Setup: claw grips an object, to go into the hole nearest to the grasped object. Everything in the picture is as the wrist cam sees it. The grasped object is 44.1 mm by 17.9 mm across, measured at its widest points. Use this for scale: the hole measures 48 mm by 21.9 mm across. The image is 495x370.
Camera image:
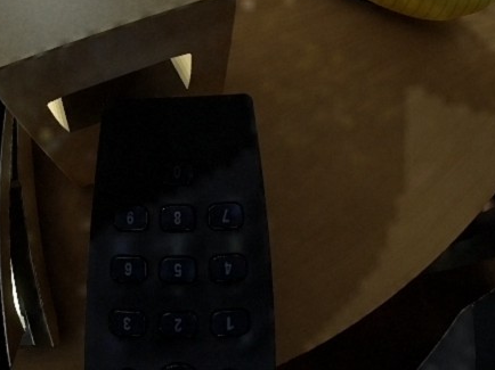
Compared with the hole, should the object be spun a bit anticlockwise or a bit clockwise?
clockwise
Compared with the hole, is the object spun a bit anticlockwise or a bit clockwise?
anticlockwise
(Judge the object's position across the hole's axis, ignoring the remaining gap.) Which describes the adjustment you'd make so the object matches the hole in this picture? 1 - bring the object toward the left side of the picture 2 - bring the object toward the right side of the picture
1
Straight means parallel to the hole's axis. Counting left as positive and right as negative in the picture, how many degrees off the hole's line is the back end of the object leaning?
23.3°
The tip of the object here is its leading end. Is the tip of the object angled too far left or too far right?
Too far right
